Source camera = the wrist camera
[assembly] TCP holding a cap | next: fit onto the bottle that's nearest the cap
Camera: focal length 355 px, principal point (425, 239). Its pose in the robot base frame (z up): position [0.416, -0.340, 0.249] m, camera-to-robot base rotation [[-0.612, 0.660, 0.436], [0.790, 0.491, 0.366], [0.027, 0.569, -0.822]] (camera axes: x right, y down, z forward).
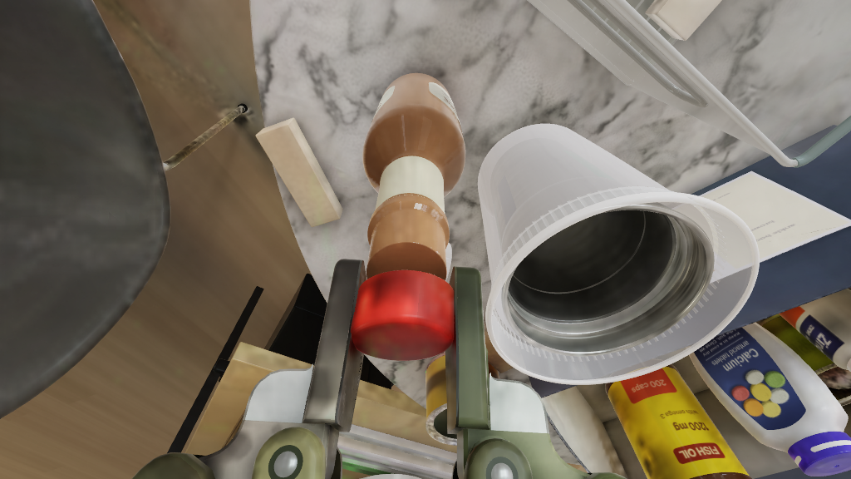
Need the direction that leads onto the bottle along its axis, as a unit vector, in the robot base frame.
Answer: [0.00, 0.00, -1.00]
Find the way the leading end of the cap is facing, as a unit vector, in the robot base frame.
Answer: [-0.26, -0.16, -0.95]
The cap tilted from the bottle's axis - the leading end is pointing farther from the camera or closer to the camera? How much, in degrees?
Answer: 18° closer
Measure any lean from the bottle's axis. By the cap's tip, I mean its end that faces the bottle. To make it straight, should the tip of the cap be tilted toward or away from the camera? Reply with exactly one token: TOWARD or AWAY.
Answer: AWAY
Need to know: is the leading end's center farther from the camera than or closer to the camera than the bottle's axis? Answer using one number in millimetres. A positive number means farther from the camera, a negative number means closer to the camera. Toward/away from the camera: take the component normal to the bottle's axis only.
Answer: -1.7
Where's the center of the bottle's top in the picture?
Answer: (406, 275)
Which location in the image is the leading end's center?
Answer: (406, 296)
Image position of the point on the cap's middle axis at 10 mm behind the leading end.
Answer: (404, 334)
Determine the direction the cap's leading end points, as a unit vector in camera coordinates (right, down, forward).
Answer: [0.01, -0.79, 0.61]
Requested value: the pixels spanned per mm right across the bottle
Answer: 3.6
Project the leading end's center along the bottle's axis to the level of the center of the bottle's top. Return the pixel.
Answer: (406, 270)
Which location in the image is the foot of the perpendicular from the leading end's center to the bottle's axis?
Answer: (406, 301)
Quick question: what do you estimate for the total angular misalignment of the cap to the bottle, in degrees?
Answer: 18
